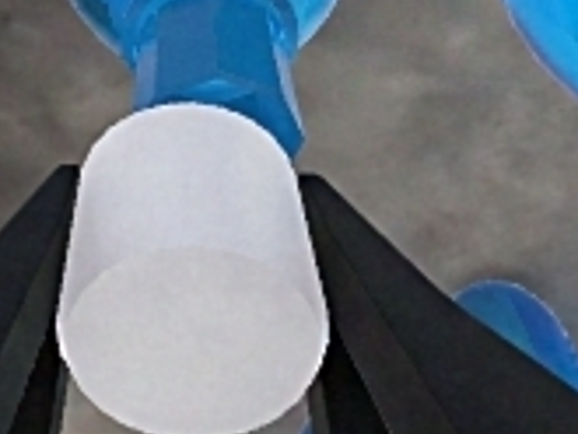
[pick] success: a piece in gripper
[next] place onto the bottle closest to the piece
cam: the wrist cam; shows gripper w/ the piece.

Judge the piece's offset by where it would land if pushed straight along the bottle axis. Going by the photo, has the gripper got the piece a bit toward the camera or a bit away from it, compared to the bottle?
A bit away from the camera, 3 mm.
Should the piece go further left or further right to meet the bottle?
right
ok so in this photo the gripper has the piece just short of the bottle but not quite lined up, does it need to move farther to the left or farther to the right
farther to the right
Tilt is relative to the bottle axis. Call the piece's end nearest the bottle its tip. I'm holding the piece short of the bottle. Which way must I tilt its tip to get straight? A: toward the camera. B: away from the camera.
A
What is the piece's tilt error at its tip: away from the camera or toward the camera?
The tip is off by 6° away from the camera.
